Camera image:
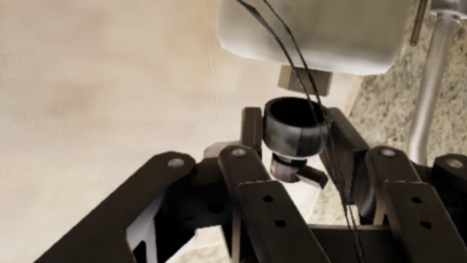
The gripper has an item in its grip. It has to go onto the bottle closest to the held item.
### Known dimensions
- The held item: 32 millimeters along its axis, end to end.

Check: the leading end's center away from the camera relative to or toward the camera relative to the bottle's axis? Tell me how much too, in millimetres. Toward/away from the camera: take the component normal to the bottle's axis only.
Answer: Can't tell exactly from this view: probably between 20 mm toward and 1 mm toward. I'd look again from closer, or from another side.
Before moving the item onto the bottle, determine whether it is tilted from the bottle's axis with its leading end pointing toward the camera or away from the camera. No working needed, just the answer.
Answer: Toward
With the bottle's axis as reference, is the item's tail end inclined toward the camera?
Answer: No
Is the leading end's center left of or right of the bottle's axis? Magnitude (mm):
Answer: 0 mm
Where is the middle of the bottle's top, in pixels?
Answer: (302, 91)
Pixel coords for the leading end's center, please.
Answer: (298, 110)
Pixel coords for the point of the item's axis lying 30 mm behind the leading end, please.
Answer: (287, 171)
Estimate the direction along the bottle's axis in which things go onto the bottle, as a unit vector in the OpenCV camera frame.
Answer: [0.18, -0.97, -0.17]
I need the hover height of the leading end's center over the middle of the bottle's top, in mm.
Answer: 7 mm
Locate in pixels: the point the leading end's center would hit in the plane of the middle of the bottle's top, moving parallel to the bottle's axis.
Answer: (302, 91)
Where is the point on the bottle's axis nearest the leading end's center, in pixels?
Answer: (299, 109)
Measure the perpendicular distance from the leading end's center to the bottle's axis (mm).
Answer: 4 mm
